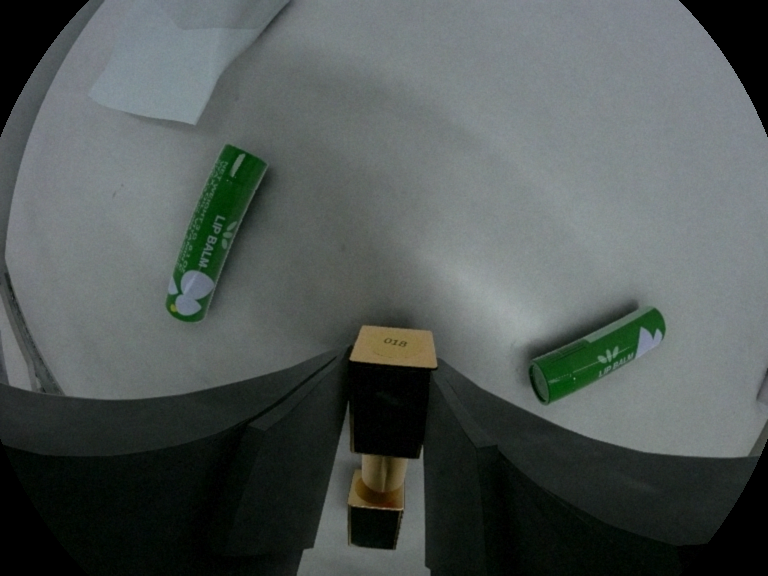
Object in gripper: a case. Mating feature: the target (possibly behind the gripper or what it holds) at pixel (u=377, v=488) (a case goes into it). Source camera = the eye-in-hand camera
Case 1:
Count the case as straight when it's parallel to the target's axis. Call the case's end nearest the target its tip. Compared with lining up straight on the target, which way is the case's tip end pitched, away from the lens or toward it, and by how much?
Away from the lens, 9°
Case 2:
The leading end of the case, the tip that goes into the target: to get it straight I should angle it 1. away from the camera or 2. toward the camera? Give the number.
2
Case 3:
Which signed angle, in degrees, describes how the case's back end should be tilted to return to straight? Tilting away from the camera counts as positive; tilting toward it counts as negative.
+9°
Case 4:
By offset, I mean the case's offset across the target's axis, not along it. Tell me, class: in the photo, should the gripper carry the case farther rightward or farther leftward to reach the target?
It should carry it farther leftward.
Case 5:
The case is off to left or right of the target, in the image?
Right
